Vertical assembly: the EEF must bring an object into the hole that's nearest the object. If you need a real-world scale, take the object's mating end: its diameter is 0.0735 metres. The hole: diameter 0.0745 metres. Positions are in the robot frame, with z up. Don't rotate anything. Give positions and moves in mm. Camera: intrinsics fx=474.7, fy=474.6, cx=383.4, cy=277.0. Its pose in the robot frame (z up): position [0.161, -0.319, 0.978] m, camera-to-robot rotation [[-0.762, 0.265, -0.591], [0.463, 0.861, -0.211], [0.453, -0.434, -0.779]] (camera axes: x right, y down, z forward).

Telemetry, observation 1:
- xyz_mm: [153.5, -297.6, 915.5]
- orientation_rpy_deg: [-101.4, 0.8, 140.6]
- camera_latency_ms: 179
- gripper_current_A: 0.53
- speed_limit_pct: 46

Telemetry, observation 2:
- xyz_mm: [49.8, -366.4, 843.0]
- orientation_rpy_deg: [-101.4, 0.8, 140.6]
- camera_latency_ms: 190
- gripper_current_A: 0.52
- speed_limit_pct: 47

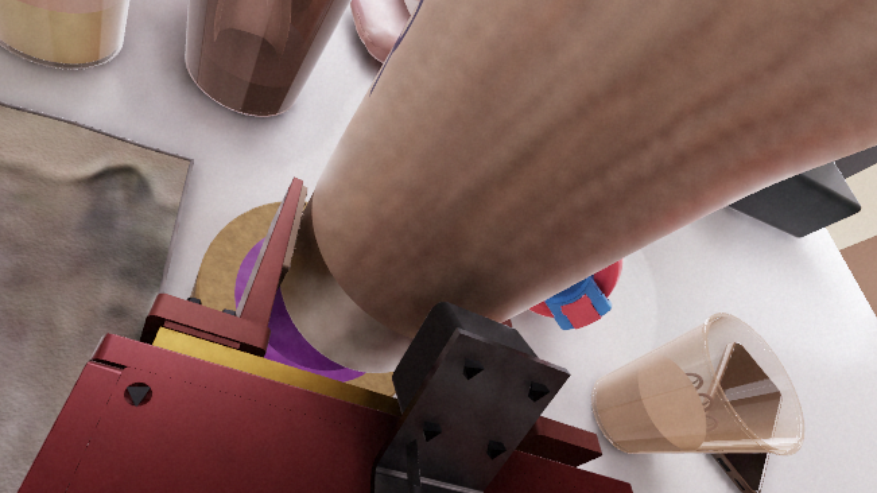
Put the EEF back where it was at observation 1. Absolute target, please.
[153.5, -297.6, 915.5]
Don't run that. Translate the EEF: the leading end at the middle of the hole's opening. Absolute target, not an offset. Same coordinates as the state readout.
[38.3, -382.8, 787.7]
